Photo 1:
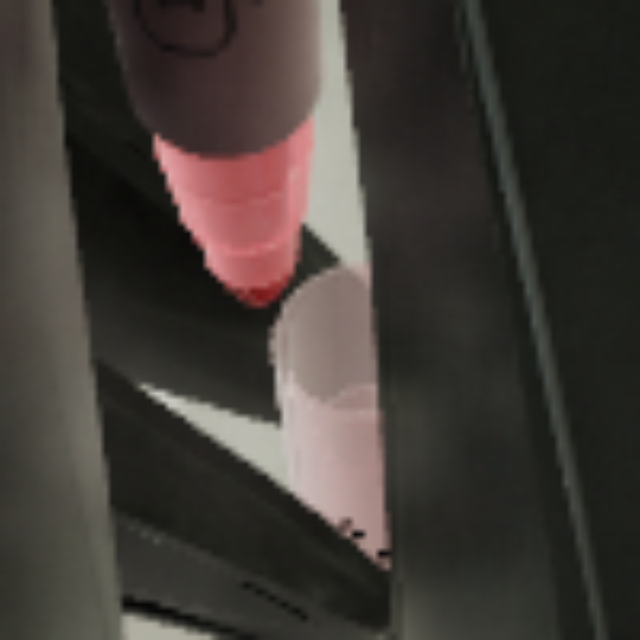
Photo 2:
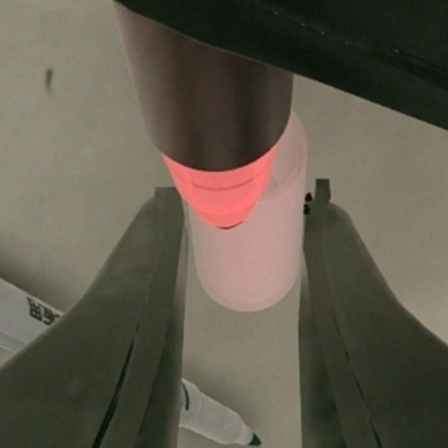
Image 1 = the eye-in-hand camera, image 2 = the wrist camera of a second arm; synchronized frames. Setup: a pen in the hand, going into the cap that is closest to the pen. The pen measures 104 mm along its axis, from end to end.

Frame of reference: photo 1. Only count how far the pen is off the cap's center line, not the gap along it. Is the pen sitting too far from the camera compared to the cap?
Yes
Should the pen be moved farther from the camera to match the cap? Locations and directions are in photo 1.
No
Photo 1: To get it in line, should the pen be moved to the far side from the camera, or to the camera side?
To the camera side, 3.9 mm.
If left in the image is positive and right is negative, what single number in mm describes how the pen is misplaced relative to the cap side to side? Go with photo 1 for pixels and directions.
+7.0 mm
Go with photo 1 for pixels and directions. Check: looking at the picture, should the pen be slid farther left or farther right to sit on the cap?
Farther right
